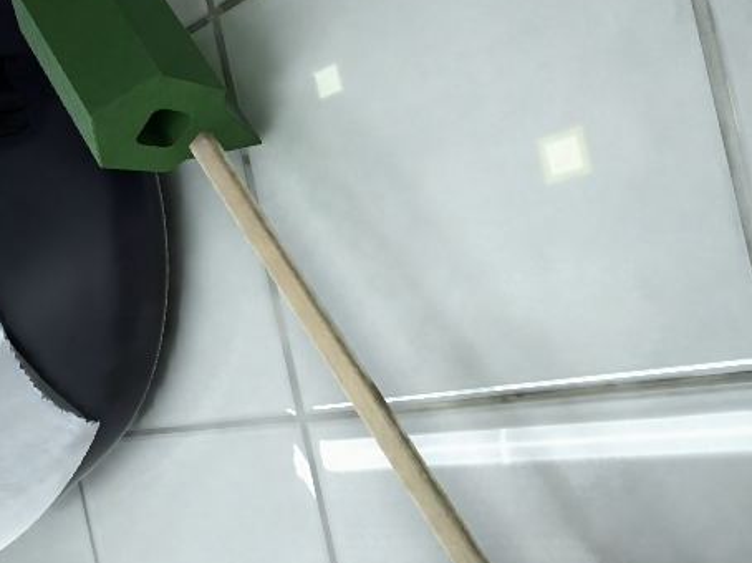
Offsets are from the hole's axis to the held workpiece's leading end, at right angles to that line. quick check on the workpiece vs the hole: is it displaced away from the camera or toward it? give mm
away from the camera, 3.4 mm

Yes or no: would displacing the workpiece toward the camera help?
Yes

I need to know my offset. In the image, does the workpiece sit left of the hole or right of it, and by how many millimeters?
Right of it, 5.3 mm

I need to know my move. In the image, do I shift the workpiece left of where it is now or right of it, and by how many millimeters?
Left of it, 5.3 mm
